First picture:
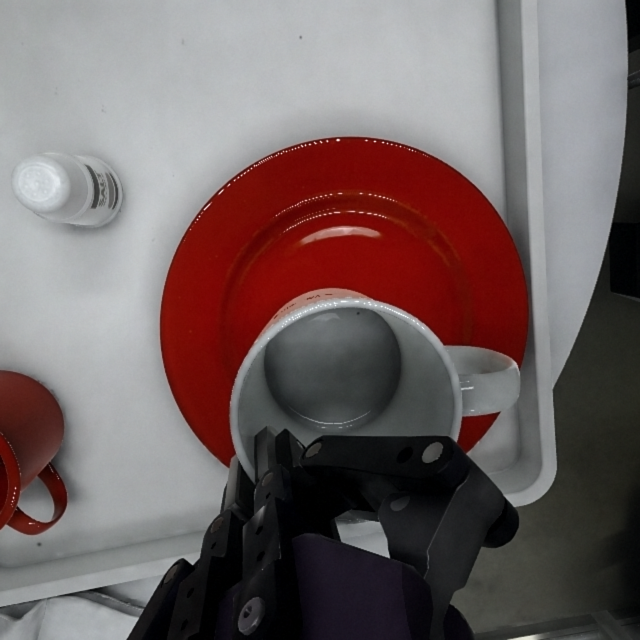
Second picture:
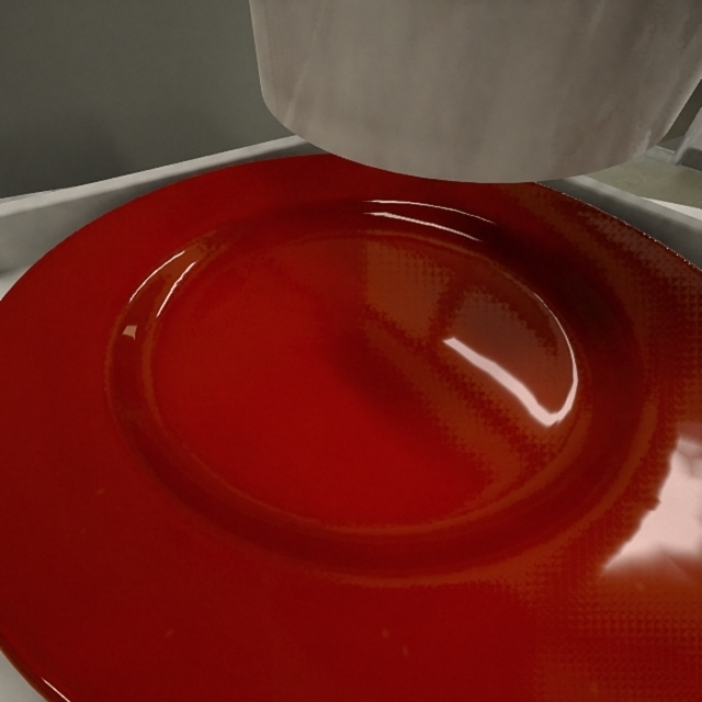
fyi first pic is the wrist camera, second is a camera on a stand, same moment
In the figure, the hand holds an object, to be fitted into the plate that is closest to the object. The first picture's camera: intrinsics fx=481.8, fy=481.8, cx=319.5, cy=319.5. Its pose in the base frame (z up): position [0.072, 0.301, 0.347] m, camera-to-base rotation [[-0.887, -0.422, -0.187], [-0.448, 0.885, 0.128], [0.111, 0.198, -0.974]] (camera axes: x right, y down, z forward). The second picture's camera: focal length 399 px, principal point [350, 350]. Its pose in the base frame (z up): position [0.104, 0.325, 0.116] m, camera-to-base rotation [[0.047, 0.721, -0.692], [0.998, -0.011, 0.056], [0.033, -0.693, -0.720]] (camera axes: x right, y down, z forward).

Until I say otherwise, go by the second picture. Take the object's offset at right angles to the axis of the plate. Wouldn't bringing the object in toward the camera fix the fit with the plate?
No

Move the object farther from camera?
Yes

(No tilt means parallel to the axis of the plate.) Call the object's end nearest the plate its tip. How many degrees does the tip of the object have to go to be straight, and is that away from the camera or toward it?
7°, toward the camera

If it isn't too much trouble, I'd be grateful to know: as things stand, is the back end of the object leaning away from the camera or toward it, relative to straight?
Toward

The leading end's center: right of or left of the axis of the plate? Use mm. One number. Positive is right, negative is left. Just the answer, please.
21.1

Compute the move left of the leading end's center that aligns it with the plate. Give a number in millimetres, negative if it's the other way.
21.1

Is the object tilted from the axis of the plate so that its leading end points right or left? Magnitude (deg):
1° right
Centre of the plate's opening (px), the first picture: [363, 327]
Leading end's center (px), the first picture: [332, 362]
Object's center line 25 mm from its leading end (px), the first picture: [334, 372]
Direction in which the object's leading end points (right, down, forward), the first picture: [-0.02, -0.10, 0.99]
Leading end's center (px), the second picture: [458, 75]
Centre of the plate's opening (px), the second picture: [356, 278]
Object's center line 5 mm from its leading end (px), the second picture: [464, 46]
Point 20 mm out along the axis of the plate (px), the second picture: [358, 230]
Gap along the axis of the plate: 69.9 mm
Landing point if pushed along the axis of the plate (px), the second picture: [411, 325]
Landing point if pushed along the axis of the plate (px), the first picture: [318, 333]

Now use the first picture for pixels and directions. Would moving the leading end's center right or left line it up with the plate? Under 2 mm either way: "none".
Right

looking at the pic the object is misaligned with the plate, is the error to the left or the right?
to the left
